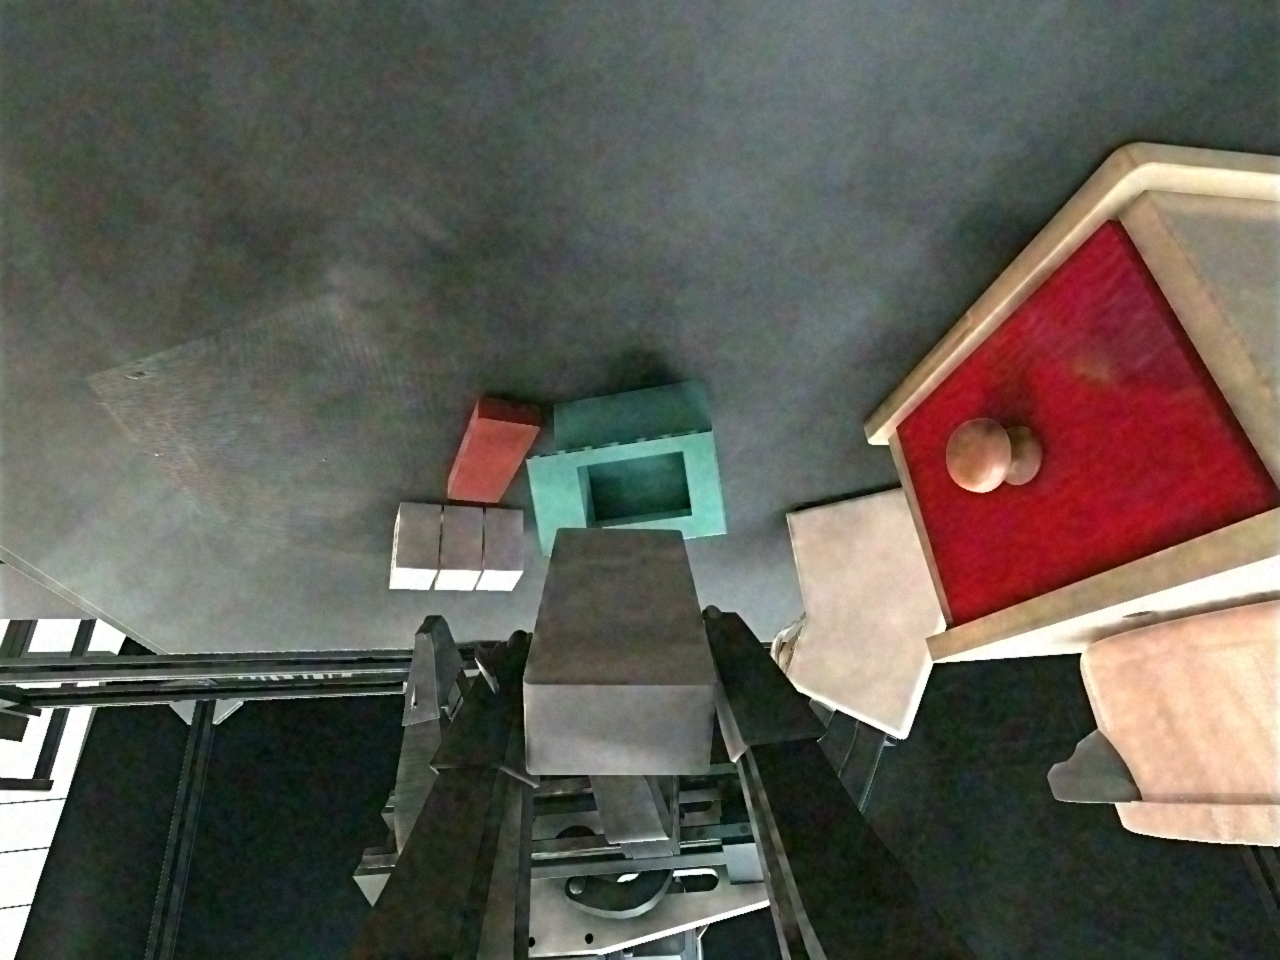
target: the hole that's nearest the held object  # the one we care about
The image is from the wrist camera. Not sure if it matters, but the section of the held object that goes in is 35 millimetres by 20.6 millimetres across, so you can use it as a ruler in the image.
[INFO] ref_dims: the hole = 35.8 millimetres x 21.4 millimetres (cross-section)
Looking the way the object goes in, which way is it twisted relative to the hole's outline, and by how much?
Clockwise, 11°
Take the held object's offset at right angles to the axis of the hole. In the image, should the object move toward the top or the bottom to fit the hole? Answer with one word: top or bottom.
top
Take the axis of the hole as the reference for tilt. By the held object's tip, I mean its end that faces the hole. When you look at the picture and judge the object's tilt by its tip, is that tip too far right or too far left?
The tip is too far left.
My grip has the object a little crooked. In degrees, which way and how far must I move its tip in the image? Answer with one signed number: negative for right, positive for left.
-8°
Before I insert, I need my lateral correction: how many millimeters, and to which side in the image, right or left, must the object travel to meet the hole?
0.8 mm, right
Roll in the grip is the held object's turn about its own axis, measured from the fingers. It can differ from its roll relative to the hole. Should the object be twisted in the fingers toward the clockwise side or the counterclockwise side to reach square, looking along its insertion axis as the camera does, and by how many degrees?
the counterclockwise side, 10 degrees
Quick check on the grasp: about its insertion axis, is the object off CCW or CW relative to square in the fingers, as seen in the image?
CW
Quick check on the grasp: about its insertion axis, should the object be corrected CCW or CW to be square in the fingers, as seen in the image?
CCW
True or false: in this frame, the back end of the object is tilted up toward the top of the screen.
False
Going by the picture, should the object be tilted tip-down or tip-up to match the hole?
tip-down
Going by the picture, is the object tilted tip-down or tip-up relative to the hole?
tip-up
